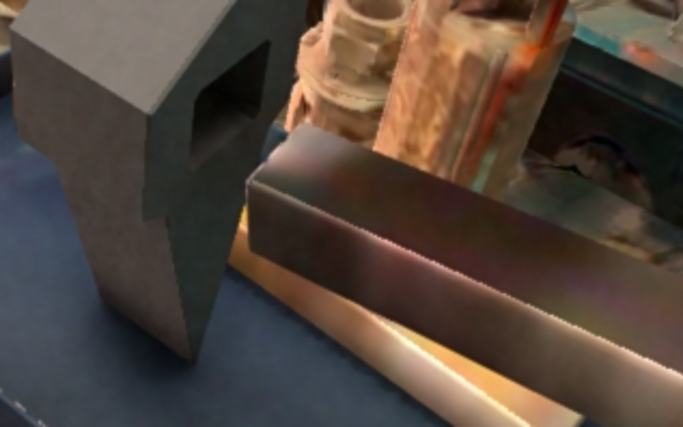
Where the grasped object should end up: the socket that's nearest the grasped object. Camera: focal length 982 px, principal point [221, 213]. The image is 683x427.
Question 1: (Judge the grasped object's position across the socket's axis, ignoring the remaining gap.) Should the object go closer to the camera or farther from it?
Closer
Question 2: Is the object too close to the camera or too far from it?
Too far
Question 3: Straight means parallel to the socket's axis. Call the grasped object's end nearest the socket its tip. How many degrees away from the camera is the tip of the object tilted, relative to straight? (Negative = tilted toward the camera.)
5°
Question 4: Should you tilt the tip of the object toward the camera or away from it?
toward
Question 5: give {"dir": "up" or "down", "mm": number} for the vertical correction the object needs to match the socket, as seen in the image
{"dir": "up", "mm": 7}
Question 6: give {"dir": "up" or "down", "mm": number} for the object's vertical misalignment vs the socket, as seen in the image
{"dir": "down", "mm": 7}
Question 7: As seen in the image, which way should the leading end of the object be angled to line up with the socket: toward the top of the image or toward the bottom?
top
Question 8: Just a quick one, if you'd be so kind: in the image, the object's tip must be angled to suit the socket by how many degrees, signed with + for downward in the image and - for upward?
-7°
